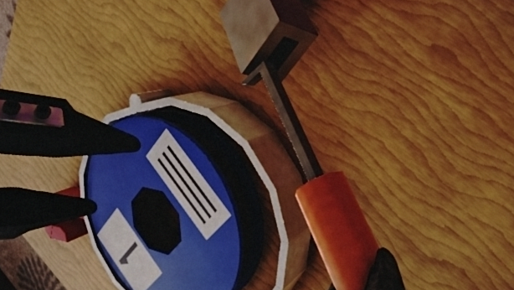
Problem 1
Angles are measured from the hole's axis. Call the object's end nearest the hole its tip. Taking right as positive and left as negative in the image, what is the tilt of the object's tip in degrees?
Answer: -2°
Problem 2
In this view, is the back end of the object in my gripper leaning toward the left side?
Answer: No
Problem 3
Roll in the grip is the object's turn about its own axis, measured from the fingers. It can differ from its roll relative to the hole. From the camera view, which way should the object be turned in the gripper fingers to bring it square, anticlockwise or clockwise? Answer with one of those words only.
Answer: anticlockwise
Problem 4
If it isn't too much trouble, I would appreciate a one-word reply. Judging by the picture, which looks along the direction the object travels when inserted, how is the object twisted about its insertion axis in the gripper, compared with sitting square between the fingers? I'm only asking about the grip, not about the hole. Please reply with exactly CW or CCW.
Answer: CW
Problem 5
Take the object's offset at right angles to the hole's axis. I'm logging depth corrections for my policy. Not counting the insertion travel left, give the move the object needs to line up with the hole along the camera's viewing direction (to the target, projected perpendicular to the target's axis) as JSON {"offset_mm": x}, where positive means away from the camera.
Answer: {"offset_mm": -1.8}
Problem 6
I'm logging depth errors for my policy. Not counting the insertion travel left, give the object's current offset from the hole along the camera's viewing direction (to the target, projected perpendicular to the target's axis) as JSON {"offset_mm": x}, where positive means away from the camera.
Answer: {"offset_mm": 1.8}
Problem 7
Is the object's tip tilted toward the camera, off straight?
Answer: Yes.
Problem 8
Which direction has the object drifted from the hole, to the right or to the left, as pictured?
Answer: It has drifted to the left.
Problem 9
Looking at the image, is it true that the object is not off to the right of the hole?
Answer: Yes
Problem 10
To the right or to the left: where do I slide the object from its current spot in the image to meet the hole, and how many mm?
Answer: To the right, 10.8 mm
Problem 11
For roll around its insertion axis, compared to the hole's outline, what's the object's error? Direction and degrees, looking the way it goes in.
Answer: Clockwise 6°
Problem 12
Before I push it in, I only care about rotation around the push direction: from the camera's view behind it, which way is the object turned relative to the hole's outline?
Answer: Clockwise
